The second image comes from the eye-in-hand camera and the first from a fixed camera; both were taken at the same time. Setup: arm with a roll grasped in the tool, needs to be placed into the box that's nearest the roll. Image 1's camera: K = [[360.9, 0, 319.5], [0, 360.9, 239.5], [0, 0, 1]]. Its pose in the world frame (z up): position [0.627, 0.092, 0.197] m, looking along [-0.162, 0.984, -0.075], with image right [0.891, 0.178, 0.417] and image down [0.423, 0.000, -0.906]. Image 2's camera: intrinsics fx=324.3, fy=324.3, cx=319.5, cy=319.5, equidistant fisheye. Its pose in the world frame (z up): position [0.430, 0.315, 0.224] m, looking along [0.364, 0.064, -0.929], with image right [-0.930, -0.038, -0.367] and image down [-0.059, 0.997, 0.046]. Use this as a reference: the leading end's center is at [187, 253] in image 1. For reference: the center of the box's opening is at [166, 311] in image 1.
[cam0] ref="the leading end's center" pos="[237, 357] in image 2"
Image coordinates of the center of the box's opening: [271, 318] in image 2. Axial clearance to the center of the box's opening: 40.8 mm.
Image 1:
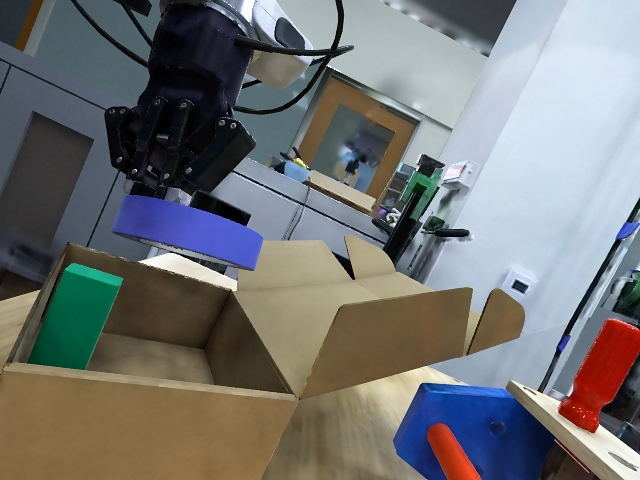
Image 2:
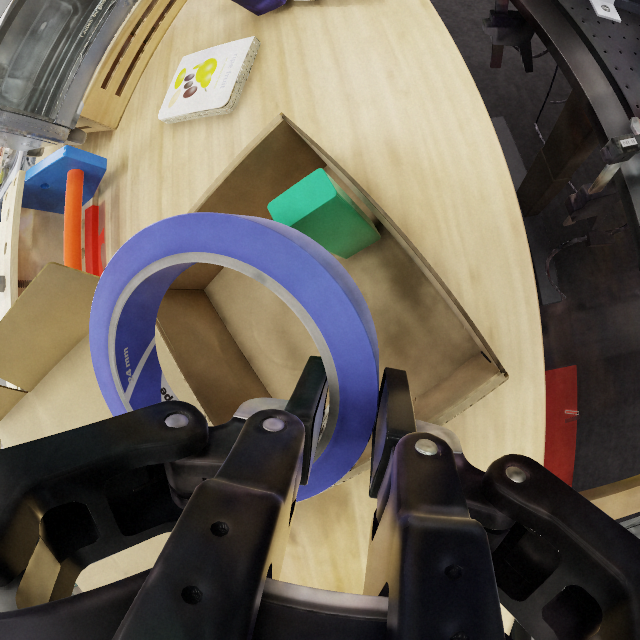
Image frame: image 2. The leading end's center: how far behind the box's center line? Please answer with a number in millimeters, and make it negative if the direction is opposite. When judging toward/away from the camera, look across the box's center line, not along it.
-6
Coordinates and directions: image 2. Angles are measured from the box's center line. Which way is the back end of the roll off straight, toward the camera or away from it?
Toward the camera, by 10°.
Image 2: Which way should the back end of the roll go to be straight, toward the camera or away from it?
Away from the camera, by 10°.
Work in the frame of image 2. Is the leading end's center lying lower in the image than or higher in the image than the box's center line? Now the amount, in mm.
Lower, 14 mm
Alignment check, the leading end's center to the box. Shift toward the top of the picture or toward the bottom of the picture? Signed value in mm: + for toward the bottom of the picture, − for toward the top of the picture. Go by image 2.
-14
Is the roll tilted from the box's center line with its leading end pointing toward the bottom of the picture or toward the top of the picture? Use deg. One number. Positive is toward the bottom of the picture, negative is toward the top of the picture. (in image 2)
-15
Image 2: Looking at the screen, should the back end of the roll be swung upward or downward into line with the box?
upward
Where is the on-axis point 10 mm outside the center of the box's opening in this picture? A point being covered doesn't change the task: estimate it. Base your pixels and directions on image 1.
[171, 298]
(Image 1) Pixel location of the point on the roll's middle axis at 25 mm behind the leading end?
[197, 221]
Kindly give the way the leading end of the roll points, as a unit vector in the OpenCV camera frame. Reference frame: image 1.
[-0.24, 0.95, -0.17]
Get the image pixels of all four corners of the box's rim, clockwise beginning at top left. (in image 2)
[284, 116], [503, 369], [270, 507], [137, 288]
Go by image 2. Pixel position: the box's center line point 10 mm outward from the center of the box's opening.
[260, 319]
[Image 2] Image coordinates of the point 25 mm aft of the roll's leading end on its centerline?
[206, 388]
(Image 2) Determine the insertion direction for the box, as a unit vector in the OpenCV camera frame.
[0.37, -0.05, 0.93]
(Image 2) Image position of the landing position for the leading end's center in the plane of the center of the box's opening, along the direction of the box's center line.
[287, 345]
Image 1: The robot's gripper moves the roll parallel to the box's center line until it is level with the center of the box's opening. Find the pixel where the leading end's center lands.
[166, 302]
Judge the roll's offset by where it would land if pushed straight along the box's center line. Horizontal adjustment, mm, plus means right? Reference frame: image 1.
3 mm
